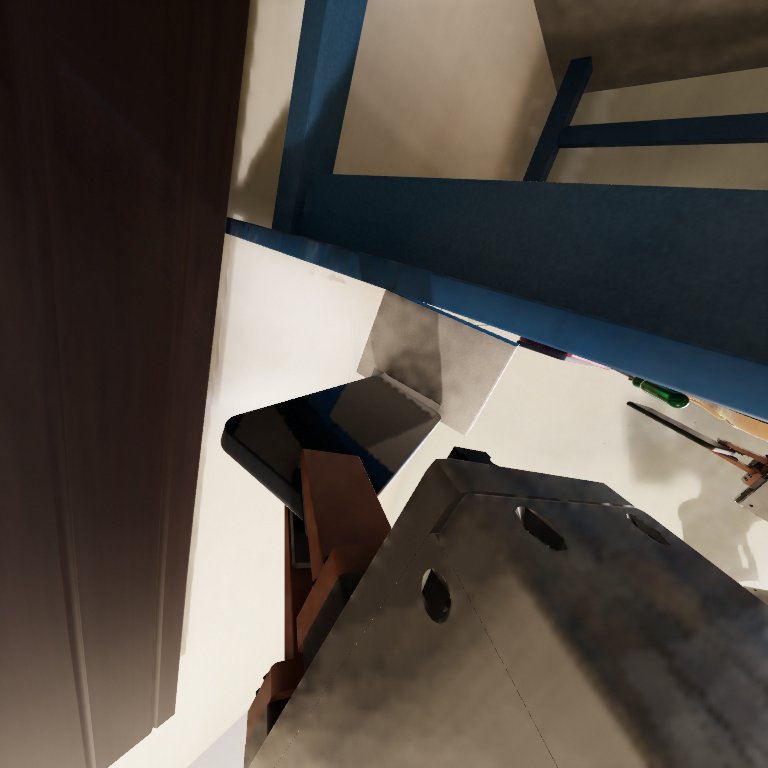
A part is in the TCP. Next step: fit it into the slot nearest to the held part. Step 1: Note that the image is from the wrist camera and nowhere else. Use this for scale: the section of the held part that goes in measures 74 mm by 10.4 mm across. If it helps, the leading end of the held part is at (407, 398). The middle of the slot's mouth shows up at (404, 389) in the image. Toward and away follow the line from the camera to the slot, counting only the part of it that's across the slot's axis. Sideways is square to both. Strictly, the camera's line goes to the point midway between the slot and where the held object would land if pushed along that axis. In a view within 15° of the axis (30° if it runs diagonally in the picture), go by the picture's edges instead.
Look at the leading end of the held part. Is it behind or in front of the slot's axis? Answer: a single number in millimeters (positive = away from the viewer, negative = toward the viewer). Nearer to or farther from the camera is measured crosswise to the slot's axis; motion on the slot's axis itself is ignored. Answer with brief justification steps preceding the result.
Leading end at (407, 398), slot at (404, 389)
Gap along the axis ≈ 2.5 mm
Pushed straight in, it lands at (408, 397)
Its miss has a component of 0.3 px toward the viewer
Scale that way ≈ 0.94 px/mm
Offset = 0.3 / 0.94 = 0.3 mm
Answer: -0.3
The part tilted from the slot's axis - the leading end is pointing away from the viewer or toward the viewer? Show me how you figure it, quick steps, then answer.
If it were straight, the part would be seen about 27° from end-on
It's seen about 22° from end-on
Its rear end leans 27 - 22 = 5° toward the viewer, so its leading end points away from the viewer
Answer: Away
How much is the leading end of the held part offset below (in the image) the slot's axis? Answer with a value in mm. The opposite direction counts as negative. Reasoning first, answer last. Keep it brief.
Leading end at (407, 398), slot at (404, 389)
Gap along the axis ≈ 2.5 mm
Pushed straight in, it lands at (408, 397)
Its miss has a component of 9.1 px toward the bottom of the picture
Scale that way ≈ 1.05 px/mm
Offset = 9.1 / 1.05 = 8.7 mm
Answer: 8.7
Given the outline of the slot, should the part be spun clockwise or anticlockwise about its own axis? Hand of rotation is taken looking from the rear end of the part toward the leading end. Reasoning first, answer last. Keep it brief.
Across its leading end, its midline runs from (380, 381) to (436, 416)
Matched to the slot, that would run from (379, 383) to (437, 414)
So it's rolled about 3° clockwise
Answer: Anticlockwise
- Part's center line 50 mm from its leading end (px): (386, 411)
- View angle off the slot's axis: 27 degrees
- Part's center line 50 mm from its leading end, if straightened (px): (382, 412)
